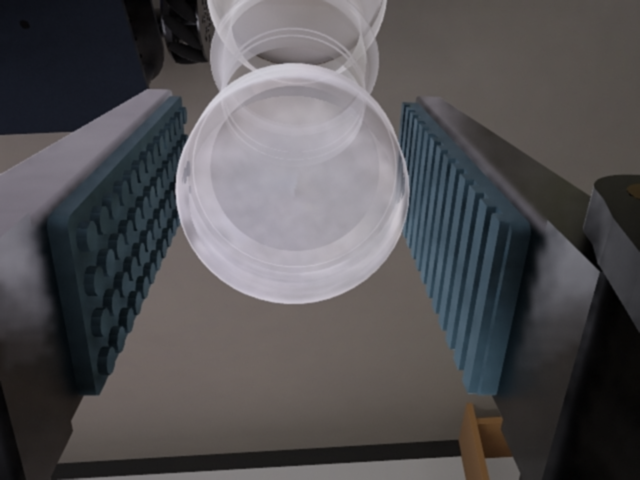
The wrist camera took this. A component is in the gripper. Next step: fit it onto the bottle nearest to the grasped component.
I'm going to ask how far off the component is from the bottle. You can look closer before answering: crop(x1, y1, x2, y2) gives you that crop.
crop(160, 0, 550, 390)
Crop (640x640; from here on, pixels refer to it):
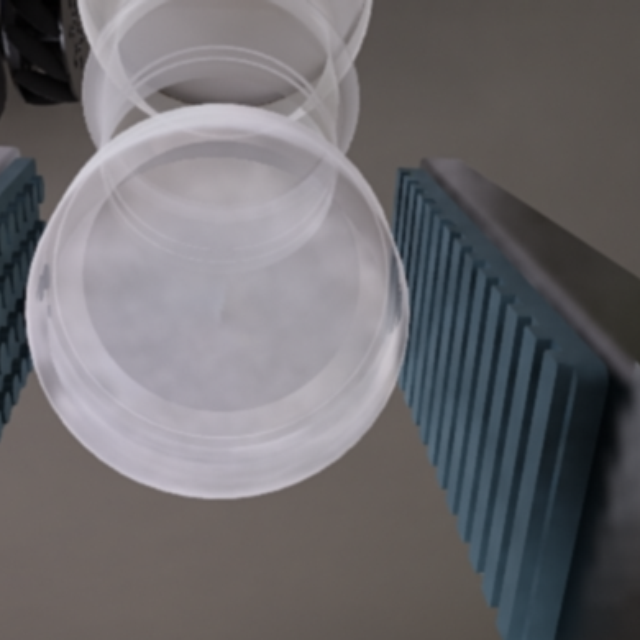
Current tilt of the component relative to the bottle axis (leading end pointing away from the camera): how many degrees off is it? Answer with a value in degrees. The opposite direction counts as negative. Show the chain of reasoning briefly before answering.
If it were straight, the component would be seen about 40° from end-on
It's seen about 14° from end-on
Its rear end leans 40 - 14 = 26° towards the camera, so its leading end points away from the camera
Answer: +26
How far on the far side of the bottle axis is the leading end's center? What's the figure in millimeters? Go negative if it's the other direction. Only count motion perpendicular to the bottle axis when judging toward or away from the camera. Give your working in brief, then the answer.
Leading end at [221, 283], bottle at [219, 171]
Gap along the axis ≈ 24.2 mm
Pushed straight on, it lands at [223, 171]
Its miss has a component of 0.8 px towards the camera
Scale that way ≈ 6.09 px/mm
Offset = 0.8 / 6.09 = 0.1 mm
Answer: -0.1
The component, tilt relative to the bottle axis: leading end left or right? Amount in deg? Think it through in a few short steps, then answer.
Leading end at [221, 283]
20 mm back along its center line: [218, 330]
If it were straight, that would be at [220, 404]
The difference has a component of 3.4 px left
At about 9.51 px/mm, that's 3.4 / 9.51 = 0.4 mm
Its rear end leans asin(0.4 / 20) = 1° that way, so its leading end points right
Answer: right, 1°
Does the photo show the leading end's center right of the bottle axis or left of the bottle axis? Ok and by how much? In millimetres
right, 0.4 mm
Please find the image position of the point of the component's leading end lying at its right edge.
[393, 287]
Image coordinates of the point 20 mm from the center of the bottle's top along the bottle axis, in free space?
[218, 262]
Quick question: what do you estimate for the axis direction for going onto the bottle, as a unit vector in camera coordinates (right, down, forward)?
[-0.02, -0.73, 0.68]
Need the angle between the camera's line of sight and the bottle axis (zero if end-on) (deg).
34°
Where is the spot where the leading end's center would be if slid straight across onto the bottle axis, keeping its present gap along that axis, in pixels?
[218, 284]
